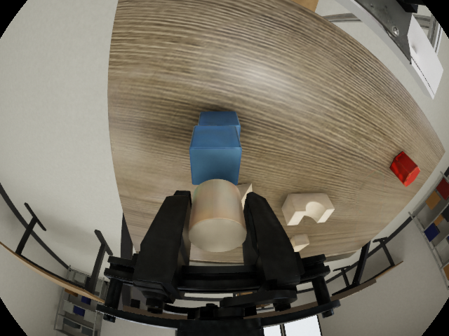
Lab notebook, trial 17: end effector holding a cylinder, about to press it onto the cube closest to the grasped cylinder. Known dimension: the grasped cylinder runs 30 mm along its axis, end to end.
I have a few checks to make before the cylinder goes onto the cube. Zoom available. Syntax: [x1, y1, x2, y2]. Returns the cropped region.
[140, 140, 280, 280]
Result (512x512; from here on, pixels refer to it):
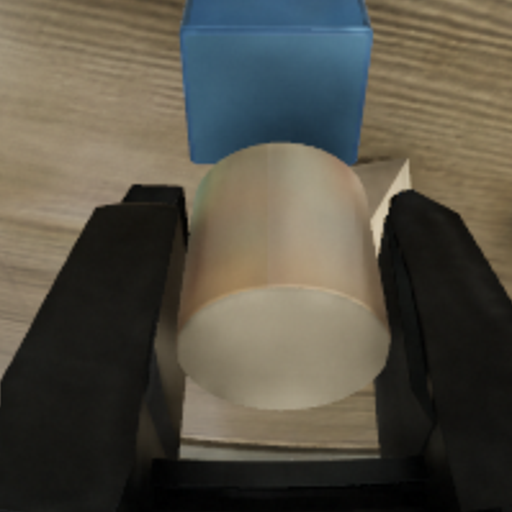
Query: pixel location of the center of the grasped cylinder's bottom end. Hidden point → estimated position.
[280, 210]
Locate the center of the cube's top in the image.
[274, 104]
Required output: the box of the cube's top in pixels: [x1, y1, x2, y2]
[177, 27, 376, 168]
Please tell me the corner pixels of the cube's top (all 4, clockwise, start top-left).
[177, 27], [376, 30], [357, 168], [188, 167]
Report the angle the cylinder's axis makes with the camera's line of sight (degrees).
42
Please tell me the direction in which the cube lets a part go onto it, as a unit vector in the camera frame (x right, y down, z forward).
[-0.05, -0.62, 0.78]
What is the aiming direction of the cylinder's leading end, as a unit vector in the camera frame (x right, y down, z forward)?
[-0.04, -0.53, 0.85]
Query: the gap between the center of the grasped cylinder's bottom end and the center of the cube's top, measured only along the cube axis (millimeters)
9
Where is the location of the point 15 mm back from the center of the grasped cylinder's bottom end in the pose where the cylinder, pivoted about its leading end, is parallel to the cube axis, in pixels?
[282, 284]
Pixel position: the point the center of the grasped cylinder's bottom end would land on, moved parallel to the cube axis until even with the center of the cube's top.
[279, 173]
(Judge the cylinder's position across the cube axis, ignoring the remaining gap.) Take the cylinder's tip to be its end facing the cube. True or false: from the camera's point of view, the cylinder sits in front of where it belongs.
False
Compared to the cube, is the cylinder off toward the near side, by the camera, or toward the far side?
Toward the far side, 16 mm.
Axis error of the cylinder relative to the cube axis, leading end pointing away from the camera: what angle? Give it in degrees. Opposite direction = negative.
6
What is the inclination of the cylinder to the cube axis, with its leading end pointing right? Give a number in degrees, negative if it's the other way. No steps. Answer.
1
